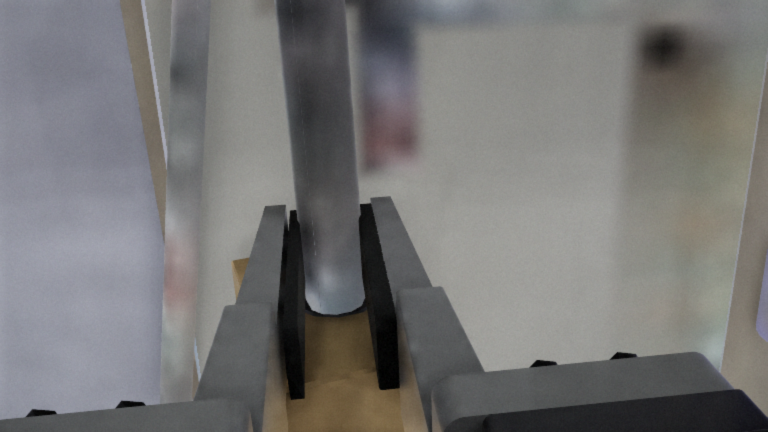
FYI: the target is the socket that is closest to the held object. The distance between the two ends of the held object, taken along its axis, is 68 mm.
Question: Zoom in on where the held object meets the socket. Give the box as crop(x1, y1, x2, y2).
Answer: crop(190, 80, 500, 390)
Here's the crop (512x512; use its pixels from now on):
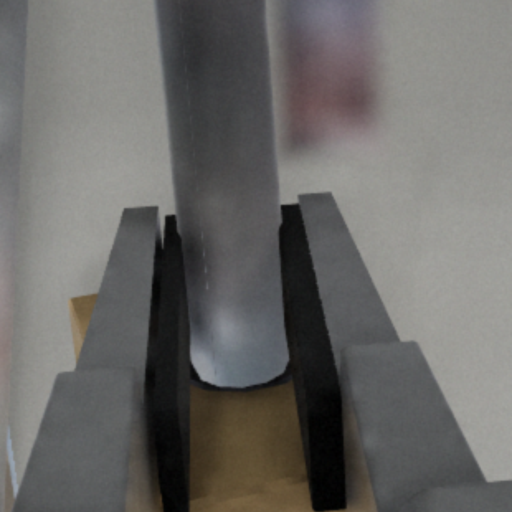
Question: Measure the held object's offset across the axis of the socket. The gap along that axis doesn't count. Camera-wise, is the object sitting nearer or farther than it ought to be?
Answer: nearer
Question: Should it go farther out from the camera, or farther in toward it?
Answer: Farther out from the camera, 3.7 mm.
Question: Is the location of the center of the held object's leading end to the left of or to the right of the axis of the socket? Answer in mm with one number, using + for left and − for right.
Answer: 0.3
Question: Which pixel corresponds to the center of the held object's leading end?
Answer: [242, 369]
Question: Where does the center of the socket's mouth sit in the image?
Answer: [244, 356]
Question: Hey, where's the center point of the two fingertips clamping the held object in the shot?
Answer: [232, 253]
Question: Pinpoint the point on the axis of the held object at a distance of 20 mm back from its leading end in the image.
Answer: [228, 212]
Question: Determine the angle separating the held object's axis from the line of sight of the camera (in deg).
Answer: 63°
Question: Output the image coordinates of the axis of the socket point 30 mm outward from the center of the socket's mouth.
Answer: [224, 121]
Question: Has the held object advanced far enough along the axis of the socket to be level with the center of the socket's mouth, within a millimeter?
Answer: Yes
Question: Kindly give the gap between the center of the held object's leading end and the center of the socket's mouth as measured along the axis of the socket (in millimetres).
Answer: 0.2 mm
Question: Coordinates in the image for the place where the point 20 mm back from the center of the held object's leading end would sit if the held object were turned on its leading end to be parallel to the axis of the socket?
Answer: [229, 212]
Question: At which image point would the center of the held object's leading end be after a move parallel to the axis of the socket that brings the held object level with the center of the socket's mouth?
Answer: [242, 370]
